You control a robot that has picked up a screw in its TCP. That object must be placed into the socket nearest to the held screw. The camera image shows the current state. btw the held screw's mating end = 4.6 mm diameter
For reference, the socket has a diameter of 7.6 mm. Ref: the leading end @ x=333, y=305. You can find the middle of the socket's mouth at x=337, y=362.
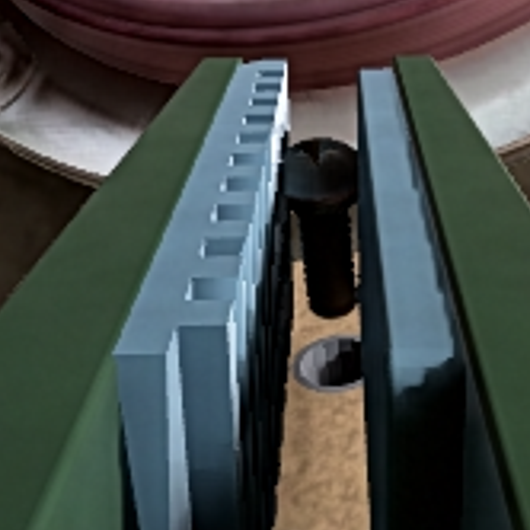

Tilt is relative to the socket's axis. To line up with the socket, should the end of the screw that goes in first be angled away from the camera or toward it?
toward
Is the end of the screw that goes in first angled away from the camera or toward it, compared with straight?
away
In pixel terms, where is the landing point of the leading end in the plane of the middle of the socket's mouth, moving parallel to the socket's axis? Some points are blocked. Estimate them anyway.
x=345, y=391
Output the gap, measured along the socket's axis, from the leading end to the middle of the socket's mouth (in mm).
10 mm
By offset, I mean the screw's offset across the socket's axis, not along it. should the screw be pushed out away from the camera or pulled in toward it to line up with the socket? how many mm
pushed out away from the camera, 5 mm
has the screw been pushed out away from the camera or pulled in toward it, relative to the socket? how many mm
pulled in toward the camera, 5 mm
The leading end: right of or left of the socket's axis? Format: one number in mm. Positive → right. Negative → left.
0
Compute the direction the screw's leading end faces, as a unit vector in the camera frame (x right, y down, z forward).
[0.09, 0.90, 0.44]
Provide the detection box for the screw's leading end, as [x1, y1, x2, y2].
[308, 289, 358, 321]
